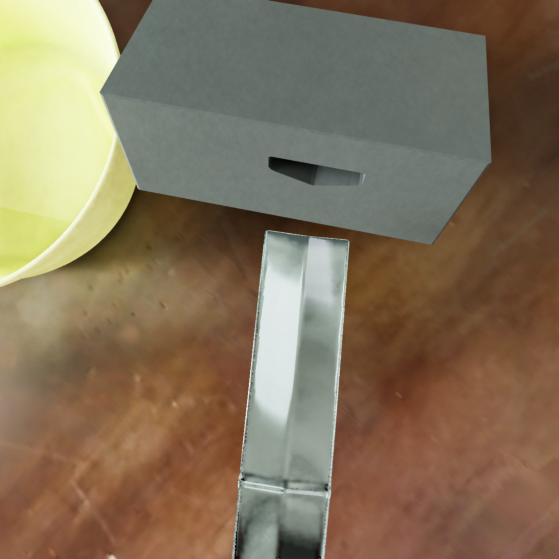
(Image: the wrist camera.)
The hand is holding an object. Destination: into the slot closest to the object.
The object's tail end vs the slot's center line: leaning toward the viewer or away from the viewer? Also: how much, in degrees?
10 deg toward
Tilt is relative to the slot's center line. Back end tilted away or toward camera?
toward
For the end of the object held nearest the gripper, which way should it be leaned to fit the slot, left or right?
left
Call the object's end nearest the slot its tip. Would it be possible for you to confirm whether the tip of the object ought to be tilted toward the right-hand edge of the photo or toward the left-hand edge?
It ought to be tilted toward the right-hand edge.
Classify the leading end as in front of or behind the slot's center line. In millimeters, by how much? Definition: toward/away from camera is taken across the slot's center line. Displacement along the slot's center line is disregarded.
3 mm behind
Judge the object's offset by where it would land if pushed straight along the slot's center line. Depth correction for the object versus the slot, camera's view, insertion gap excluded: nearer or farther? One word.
nearer
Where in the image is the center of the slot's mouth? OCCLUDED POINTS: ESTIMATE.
(315, 175)
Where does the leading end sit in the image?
(306, 235)
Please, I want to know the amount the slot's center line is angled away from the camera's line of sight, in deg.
49
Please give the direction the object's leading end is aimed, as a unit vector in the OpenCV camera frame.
[0.10, -0.79, 0.60]
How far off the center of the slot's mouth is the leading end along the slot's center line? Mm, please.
15 mm
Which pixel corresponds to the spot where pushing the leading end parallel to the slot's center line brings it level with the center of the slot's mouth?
(317, 183)
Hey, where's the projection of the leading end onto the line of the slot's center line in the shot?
(304, 228)
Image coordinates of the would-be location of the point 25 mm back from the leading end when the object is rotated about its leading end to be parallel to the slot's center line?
(285, 344)
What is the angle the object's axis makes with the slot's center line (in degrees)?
11
